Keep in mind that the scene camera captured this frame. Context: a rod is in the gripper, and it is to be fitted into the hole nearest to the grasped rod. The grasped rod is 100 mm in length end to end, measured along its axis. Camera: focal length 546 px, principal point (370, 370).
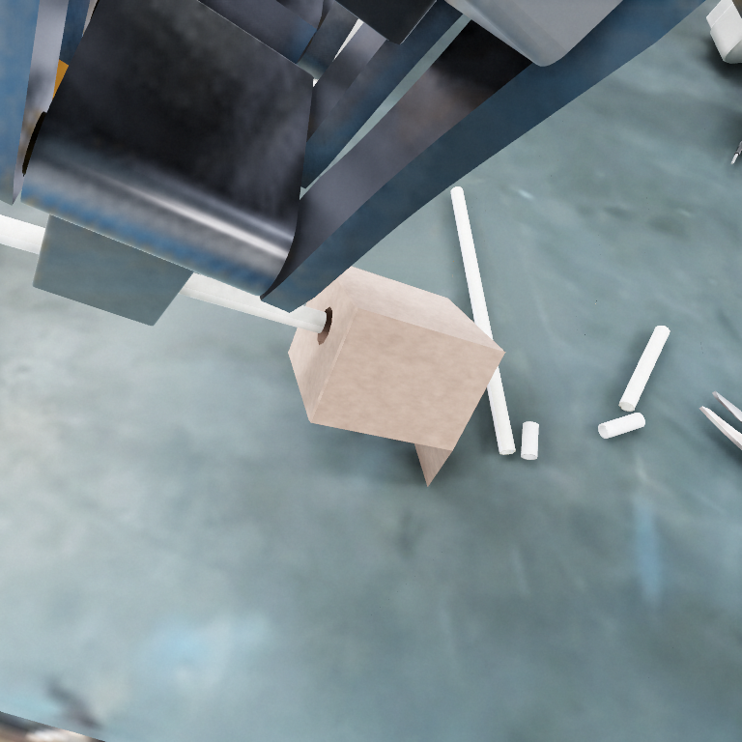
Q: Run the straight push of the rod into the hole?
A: Yes. It's lined up and straight, so guide it straight in.
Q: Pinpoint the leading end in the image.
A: (322, 322)
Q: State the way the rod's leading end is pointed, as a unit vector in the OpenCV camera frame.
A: [0.89, 0.24, 0.39]
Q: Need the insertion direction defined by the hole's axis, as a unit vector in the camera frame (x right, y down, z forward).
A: [0.89, 0.22, 0.40]
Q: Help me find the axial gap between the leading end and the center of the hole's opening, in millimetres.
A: 0.8
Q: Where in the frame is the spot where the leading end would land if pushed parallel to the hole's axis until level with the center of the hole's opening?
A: (325, 323)
